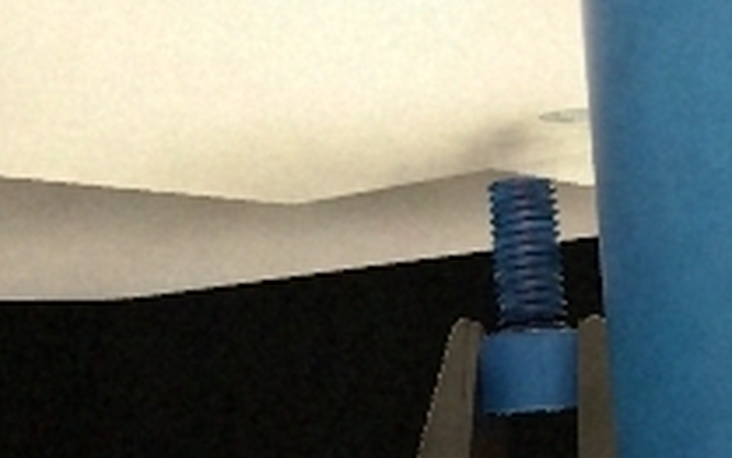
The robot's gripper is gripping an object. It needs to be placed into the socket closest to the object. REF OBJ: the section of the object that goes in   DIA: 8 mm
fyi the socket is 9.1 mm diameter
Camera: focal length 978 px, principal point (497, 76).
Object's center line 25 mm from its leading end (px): (539, 408)
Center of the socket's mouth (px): (575, 117)
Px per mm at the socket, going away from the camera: 1.7
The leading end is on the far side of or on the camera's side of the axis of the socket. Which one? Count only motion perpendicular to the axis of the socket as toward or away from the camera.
Camera's side
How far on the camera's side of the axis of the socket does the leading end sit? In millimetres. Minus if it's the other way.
+5.0
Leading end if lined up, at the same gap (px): (581, 187)
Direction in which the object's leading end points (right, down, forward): [-0.07, -0.94, 0.32]
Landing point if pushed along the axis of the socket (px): (517, 112)
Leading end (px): (521, 185)
